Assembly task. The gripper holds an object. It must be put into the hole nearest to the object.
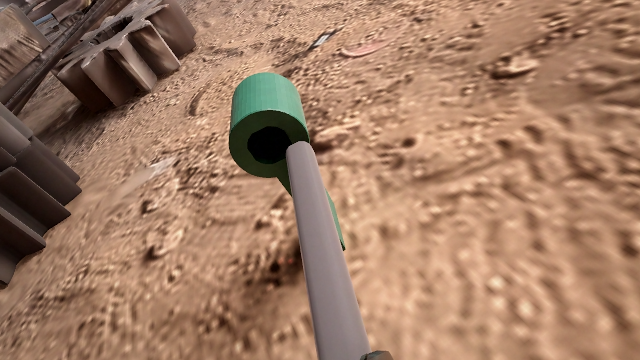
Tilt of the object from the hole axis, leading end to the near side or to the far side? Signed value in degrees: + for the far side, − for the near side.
5

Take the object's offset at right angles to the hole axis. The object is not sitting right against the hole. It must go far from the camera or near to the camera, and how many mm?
Far from the camera, by 1.0 mm.

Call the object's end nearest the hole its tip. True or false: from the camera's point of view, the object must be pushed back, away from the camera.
True

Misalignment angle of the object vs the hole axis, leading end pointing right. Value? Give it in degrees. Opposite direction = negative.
-1

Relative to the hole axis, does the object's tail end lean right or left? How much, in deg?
1 deg right

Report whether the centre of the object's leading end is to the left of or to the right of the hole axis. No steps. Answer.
Right

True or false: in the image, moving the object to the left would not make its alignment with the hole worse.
True
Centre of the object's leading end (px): (300, 154)
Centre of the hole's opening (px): (269, 145)
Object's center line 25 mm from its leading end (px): (309, 194)
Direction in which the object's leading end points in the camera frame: [-0.15, -0.53, 0.84]
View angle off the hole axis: 32 deg
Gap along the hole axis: 9.2 mm
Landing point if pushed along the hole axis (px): (297, 140)
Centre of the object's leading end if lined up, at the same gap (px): (270, 160)
